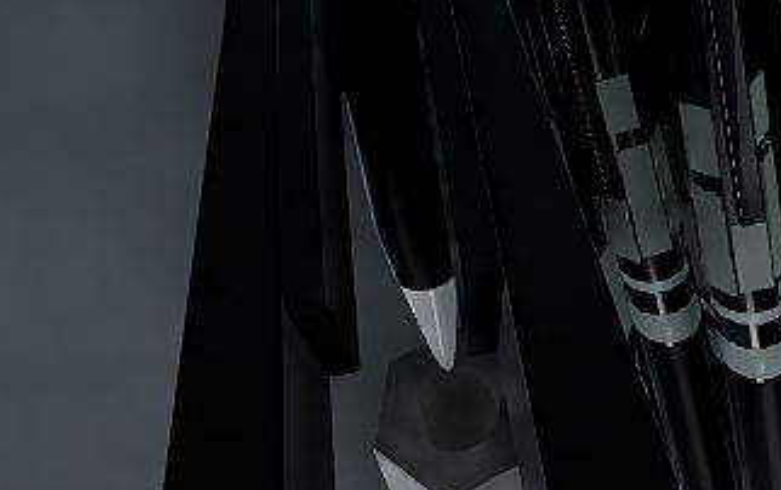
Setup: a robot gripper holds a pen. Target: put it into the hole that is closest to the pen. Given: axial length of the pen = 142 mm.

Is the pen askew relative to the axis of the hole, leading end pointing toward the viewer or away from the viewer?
Toward
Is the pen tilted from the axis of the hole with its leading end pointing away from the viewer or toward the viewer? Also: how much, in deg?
20 deg toward
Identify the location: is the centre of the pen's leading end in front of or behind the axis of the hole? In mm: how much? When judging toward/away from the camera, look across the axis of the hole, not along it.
4.6 mm behind
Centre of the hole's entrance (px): (455, 406)
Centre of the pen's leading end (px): (447, 366)
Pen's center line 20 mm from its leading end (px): (420, 238)
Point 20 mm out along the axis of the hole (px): (430, 319)
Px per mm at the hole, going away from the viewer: 7.4
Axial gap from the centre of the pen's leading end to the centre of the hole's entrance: 1.9 mm
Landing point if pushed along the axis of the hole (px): (449, 374)
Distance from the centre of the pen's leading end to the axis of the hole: 4.6 mm
